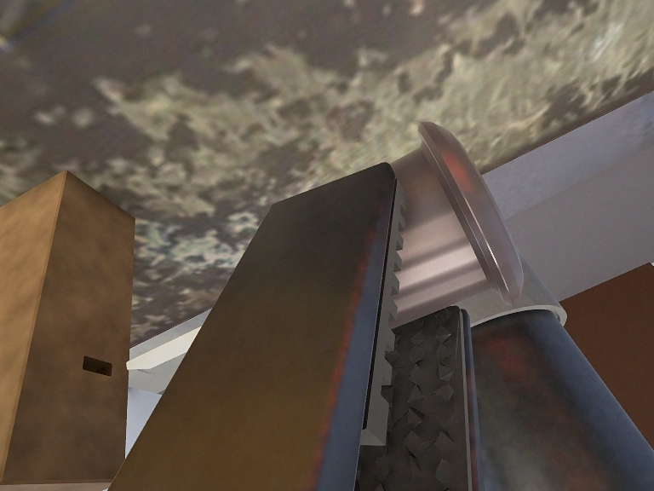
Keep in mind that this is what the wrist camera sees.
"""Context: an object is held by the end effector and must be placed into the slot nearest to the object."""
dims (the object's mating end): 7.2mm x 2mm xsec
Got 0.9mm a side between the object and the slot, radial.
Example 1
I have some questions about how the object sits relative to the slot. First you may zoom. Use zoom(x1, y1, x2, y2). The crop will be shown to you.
zoom(70, 271, 290, 491)
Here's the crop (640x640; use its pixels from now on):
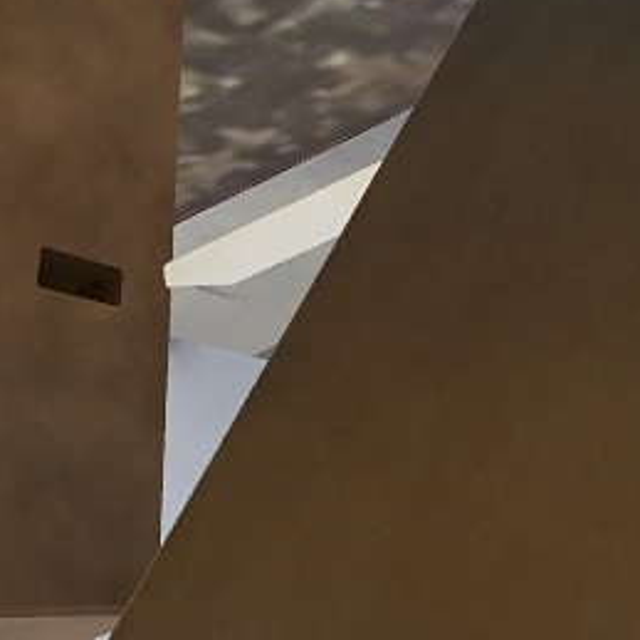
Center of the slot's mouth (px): [81, 277]
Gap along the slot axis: 11.3 mm
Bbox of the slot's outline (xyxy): [36, 245, 123, 307]
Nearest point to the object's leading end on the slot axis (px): [182, 229]
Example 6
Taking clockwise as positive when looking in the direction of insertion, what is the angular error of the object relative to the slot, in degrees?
-12°
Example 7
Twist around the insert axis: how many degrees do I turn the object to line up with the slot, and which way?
12°, clockwise
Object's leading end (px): [198, 275]
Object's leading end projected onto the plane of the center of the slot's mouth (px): [97, 322]
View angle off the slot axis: 47°
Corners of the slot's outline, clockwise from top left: [41, 245], [123, 269], [120, 307], [36, 286]
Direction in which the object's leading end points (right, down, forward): [-0.86, 0.43, 0.29]
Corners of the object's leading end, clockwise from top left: [162, 264], [231, 263], [233, 284], [164, 287]
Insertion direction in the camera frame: [-0.89, 0.42, 0.15]
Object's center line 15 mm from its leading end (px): [322, 216]
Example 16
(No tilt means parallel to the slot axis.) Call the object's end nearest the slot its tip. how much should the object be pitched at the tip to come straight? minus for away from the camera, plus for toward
+9°
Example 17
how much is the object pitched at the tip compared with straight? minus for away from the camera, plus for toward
-9°
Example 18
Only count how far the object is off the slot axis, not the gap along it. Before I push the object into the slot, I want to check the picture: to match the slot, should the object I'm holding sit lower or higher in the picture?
higher
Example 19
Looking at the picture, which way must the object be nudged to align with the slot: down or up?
Up
